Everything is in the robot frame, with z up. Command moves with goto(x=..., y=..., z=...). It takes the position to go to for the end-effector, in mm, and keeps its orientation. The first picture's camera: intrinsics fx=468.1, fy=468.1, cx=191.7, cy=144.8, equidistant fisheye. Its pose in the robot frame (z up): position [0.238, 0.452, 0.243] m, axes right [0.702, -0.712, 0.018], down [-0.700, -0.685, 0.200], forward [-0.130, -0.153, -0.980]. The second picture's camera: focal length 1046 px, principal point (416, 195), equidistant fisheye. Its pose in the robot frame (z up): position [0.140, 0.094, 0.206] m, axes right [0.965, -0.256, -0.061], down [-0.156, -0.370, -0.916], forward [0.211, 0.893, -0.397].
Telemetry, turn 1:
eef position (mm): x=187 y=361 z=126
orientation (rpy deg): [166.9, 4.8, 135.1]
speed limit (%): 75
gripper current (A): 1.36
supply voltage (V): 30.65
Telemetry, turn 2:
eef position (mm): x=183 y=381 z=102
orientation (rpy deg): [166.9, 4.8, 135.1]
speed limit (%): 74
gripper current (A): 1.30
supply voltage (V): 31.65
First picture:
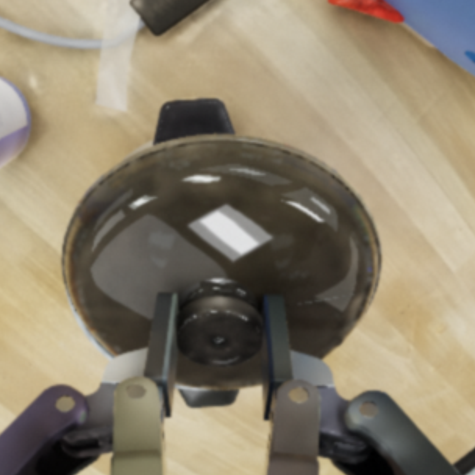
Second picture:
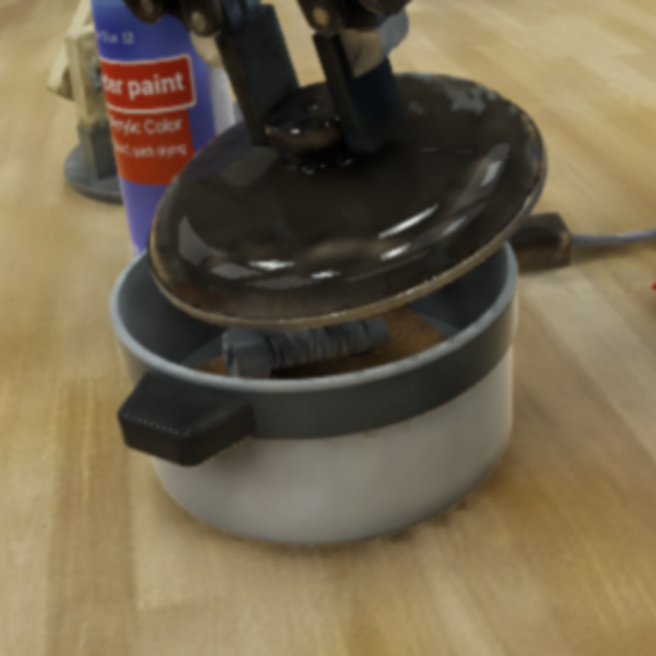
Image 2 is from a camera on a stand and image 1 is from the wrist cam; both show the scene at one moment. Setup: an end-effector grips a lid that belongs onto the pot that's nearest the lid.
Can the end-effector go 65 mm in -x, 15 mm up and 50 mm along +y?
goto(x=118, y=431, z=117)

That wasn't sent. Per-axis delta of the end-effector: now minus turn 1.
x=-4 y=20 z=-24

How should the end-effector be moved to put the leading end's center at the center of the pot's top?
goto(x=170, y=376, z=82)
